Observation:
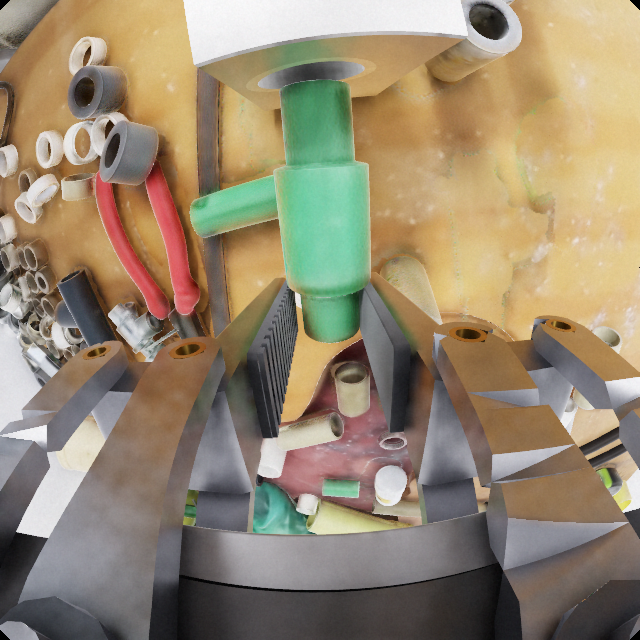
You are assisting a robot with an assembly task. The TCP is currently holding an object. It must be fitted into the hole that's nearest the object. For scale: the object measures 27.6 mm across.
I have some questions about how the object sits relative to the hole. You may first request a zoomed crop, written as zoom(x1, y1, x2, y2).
zoom(90, 10, 480, 400)
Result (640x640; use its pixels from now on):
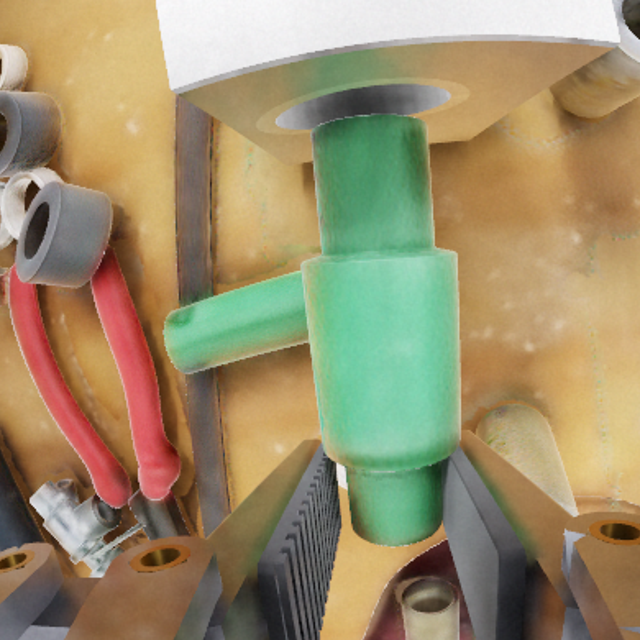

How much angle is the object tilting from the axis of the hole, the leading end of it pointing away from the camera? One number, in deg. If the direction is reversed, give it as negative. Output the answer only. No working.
+1

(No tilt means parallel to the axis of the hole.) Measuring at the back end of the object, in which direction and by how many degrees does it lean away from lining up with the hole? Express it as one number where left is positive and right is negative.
+5°
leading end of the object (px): (368, 126)
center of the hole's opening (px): (363, 108)
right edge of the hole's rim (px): (450, 98)
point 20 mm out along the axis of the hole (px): (382, 217)
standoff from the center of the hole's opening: 3 mm
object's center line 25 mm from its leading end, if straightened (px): (391, 258)
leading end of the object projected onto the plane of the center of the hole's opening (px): (366, 112)
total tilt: 5°
